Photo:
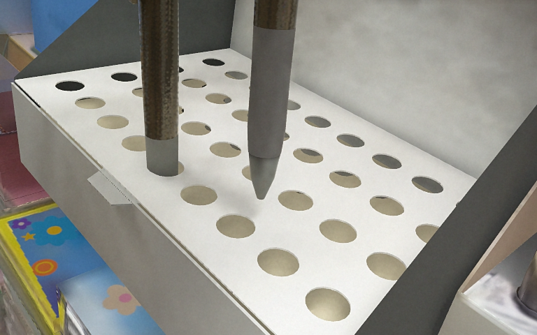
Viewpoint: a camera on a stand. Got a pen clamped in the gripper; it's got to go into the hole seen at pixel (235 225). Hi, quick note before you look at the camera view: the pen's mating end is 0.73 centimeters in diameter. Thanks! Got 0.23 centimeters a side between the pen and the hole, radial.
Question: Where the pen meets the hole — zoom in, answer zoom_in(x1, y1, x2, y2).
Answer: zoom_in(140, 80, 320, 260)
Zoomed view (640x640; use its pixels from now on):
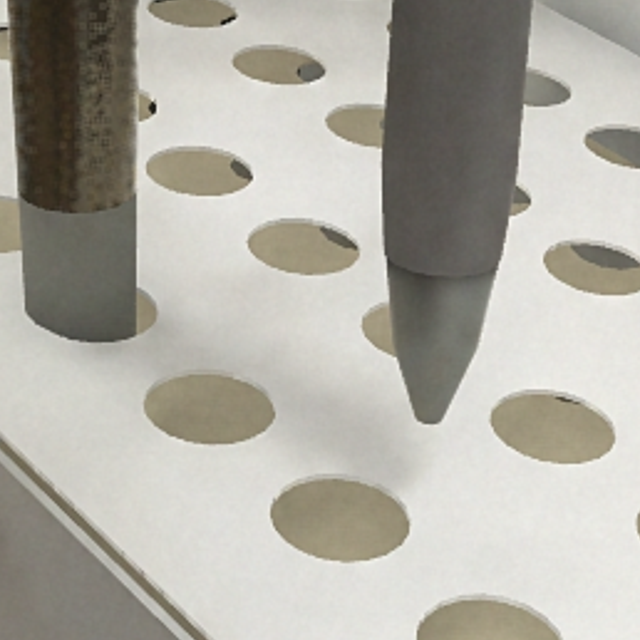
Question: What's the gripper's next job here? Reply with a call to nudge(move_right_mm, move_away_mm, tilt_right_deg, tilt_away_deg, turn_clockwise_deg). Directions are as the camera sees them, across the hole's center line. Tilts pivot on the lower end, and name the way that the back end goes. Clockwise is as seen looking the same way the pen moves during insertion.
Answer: nudge(-6.1, -3.6, 4, -6, 0)
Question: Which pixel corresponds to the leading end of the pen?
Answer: [429, 417]
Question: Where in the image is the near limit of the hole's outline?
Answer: [332, 561]
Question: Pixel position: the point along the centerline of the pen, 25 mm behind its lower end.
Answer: [451, 134]
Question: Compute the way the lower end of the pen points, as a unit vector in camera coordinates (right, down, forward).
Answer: [-0.08, 0.91, 0.41]
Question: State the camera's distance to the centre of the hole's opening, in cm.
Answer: 15.5 cm
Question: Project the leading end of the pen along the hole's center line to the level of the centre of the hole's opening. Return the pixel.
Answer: [415, 501]
